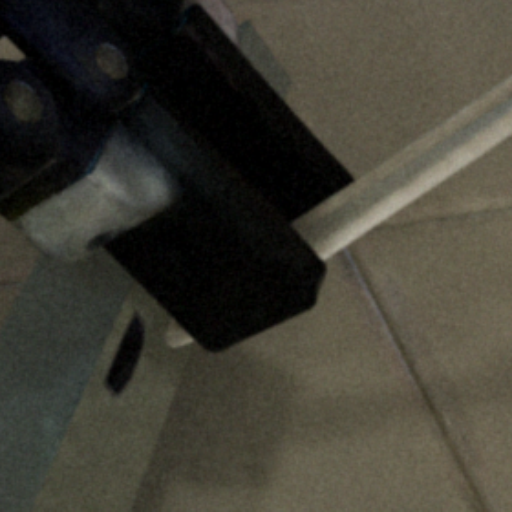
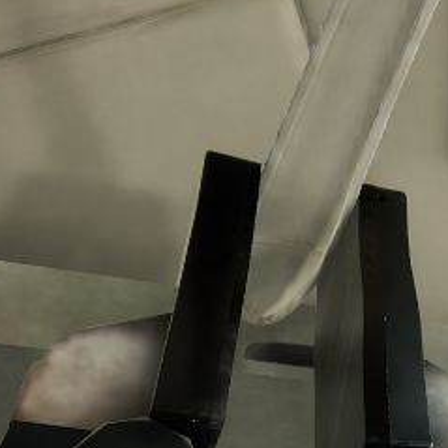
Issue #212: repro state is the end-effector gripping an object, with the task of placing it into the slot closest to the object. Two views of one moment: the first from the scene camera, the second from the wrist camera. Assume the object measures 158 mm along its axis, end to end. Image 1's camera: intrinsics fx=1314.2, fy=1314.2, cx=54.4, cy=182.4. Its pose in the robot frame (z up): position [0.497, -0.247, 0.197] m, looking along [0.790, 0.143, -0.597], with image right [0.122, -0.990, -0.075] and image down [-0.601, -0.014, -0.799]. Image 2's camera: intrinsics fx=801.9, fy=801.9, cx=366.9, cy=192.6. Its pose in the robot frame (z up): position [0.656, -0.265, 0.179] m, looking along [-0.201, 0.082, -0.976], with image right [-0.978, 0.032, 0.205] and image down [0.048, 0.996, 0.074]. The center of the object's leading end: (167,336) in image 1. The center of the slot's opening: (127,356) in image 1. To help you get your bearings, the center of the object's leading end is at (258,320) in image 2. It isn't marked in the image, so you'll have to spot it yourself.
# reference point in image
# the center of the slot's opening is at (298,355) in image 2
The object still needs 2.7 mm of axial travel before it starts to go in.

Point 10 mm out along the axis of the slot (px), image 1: (178,339)
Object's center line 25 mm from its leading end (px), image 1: (272,264)
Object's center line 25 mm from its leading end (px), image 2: (292,234)
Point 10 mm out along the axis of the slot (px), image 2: (313,312)
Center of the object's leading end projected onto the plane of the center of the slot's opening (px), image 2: (254,331)
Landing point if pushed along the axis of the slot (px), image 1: (154,341)

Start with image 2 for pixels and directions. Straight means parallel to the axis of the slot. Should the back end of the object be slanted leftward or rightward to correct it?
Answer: It should be slanted leftward.

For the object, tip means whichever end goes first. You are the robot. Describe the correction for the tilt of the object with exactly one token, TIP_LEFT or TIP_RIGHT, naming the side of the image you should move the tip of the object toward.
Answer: TIP_RIGHT

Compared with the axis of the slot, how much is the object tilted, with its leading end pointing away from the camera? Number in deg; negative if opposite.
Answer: 14

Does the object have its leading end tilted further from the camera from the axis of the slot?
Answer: Yes

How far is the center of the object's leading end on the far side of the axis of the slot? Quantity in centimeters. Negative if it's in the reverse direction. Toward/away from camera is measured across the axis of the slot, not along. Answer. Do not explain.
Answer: 0.20

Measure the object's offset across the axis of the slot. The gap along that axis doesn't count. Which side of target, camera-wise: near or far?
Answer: Far.

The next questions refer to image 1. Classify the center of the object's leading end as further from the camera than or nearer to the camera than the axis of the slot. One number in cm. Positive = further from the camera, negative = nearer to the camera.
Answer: 0.80

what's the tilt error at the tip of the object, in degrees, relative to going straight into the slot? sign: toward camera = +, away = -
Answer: -8°

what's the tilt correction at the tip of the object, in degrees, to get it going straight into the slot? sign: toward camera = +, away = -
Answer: +8°
